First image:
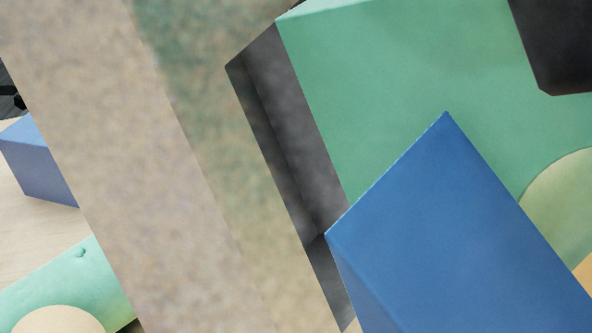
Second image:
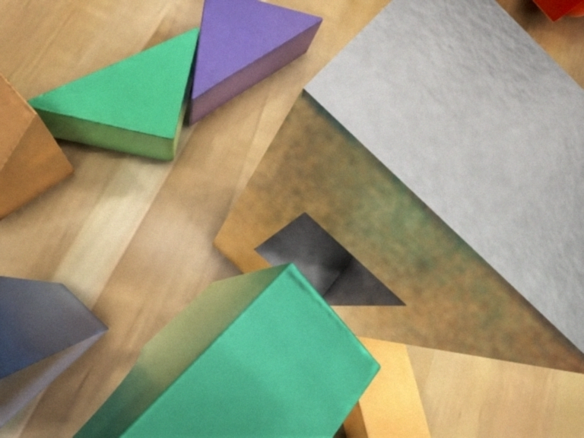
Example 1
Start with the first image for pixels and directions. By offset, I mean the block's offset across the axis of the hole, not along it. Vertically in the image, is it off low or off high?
High
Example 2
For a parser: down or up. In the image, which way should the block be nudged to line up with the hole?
down
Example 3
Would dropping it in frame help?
Yes
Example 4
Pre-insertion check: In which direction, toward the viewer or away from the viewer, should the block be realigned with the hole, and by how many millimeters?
Away from the viewer, 6 mm
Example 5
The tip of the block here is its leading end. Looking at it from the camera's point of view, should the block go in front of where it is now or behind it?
behind
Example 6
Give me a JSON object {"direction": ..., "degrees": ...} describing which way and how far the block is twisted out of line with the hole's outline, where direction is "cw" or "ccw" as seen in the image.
{"direction": "cw", "degrees": 7}
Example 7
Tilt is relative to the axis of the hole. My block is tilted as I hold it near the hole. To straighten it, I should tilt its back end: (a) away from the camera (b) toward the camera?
a
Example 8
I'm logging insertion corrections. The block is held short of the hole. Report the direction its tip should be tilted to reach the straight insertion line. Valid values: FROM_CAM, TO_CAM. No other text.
TO_CAM
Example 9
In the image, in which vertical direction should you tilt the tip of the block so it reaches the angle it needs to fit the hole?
Up
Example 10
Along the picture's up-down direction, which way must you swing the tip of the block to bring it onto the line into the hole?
Upward
